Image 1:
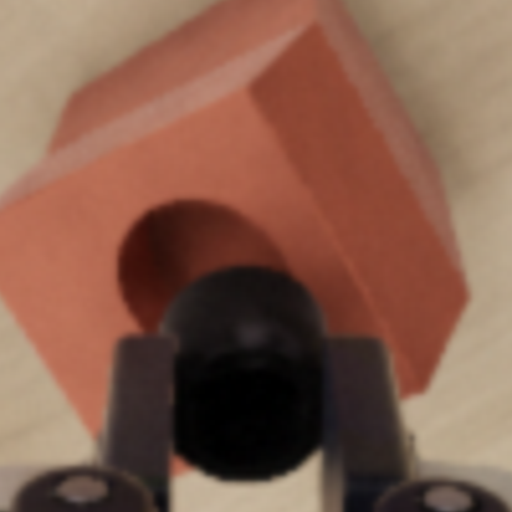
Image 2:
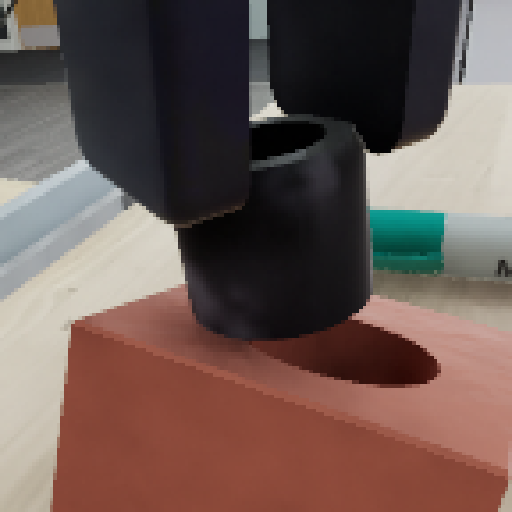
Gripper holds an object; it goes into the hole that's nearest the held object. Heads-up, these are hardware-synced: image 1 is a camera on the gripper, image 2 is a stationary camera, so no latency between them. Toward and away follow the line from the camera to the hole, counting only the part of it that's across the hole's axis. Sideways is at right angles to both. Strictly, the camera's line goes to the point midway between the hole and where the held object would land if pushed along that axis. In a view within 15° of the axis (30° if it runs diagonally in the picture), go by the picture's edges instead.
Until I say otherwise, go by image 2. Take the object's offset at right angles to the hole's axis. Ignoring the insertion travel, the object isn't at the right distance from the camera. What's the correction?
Move it farther from the camera.
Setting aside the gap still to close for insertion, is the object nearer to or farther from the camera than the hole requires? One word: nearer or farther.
nearer
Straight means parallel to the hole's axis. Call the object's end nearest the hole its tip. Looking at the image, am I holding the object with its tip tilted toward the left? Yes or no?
No
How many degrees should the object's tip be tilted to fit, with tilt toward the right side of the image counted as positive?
-16°
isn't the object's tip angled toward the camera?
no
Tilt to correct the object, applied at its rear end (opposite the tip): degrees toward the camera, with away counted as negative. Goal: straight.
-15°
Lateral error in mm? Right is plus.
-7 mm
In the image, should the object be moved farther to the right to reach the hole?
Yes
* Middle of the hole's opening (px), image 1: (204, 285)
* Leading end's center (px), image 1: (242, 338)
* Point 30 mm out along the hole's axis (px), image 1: (103, 411)
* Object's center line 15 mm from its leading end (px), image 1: (247, 407)
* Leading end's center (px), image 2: (280, 292)
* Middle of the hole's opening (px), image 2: (336, 342)
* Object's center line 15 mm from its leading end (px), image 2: (263, 160)
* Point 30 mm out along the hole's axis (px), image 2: (405, 66)
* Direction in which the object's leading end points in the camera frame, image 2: [0.18, 0.85, 0.49]
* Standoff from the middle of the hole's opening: 5 mm
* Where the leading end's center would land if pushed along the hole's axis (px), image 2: (271, 333)
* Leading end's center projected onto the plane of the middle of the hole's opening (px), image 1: (256, 319)
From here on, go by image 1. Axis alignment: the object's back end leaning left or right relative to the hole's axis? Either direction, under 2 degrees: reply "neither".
Right
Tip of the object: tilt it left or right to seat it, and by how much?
Right by 19°
